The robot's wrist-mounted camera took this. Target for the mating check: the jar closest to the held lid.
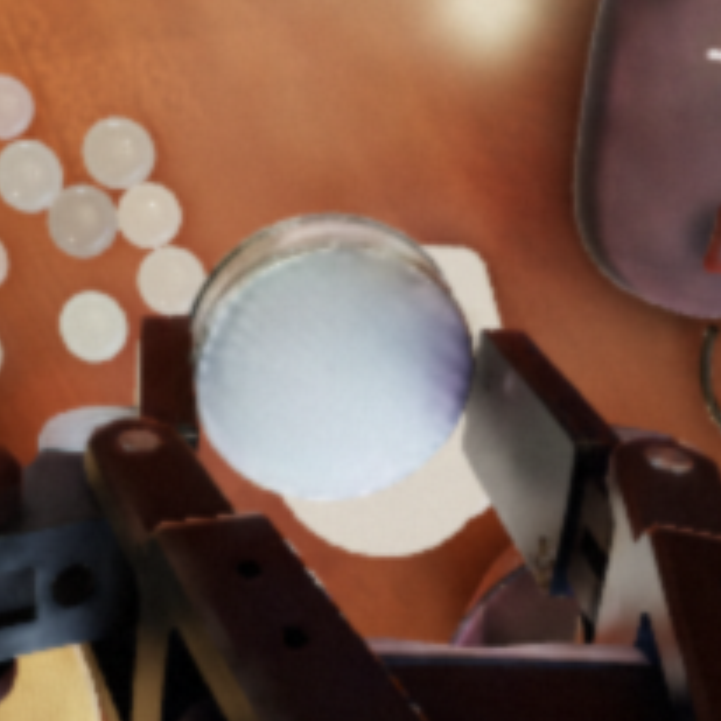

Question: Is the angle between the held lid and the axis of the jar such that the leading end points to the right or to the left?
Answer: left
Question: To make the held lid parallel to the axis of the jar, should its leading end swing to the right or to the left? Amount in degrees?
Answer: right, 18°
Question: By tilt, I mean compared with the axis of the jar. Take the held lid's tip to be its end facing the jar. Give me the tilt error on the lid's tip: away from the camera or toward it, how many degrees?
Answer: Toward the camera, 8°
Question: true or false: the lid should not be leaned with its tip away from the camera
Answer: false
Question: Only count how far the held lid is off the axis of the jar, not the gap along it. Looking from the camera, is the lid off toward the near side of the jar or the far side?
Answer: Near side
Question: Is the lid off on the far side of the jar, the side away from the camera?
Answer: No
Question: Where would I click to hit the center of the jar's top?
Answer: (376, 448)
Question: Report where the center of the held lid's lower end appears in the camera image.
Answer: (320, 344)
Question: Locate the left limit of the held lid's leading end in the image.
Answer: (182, 324)
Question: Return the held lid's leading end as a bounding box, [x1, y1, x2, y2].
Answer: [183, 212, 457, 467]
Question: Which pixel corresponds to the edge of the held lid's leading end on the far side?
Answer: (286, 465)
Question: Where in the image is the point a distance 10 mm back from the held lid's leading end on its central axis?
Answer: (332, 374)
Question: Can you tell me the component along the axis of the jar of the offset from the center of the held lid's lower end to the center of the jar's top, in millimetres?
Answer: 13.6 mm
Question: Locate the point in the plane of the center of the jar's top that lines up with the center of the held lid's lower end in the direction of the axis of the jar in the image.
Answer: (328, 325)
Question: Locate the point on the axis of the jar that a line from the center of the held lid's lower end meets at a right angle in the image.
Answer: (372, 477)
